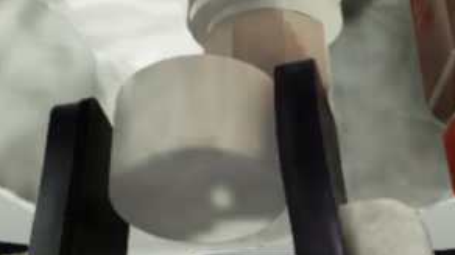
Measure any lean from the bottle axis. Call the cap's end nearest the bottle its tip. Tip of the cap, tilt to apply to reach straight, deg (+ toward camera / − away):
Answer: 12°
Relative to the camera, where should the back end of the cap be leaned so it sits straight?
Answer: Away from the camera
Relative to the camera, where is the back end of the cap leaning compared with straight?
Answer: Toward the camera
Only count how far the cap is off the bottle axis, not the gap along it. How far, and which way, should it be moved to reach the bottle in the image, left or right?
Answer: 12.6 mm right
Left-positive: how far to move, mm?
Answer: -12.6 mm
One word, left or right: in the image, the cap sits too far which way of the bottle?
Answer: left
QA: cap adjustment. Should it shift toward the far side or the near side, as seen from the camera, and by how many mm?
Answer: Far side, 8.0 mm
